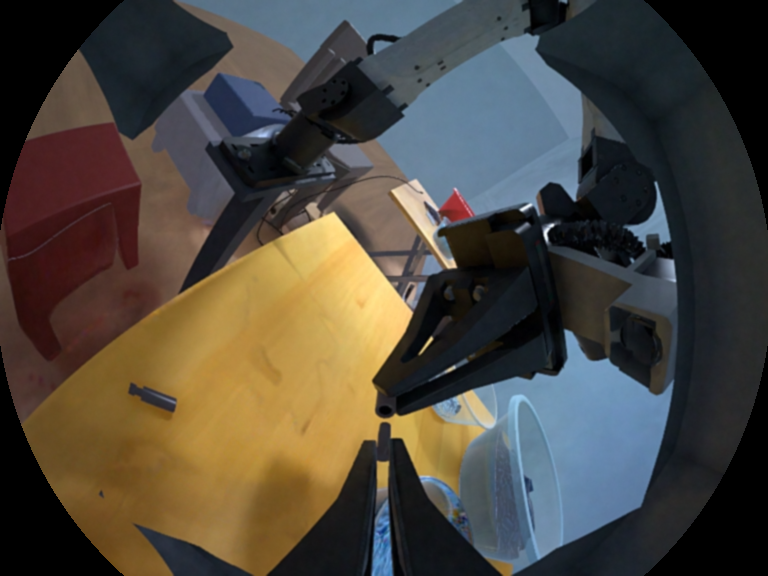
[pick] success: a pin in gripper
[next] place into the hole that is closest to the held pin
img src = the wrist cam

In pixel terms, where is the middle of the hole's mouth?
[385, 411]
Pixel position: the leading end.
[385, 425]
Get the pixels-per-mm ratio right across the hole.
2.5
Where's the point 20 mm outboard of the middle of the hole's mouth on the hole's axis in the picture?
[381, 446]
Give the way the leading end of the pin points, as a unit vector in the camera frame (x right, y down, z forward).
[0.07, -0.41, 0.91]
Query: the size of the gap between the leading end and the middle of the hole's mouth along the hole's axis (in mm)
4
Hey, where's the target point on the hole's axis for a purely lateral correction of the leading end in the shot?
[384, 417]
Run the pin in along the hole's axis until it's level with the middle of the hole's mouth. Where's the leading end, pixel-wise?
[385, 418]
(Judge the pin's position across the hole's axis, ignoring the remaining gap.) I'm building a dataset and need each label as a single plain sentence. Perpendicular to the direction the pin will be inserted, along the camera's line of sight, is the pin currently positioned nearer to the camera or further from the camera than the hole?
It is positioned further from the camera.
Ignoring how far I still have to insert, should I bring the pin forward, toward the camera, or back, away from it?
I should bring it forward.
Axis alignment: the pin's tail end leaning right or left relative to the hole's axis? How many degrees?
0.2° left
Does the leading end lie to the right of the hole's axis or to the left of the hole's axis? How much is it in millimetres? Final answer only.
1 mm right
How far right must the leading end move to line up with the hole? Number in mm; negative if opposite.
-1
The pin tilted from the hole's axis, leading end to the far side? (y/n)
No
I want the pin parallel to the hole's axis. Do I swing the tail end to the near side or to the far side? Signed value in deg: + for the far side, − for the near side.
-9.5
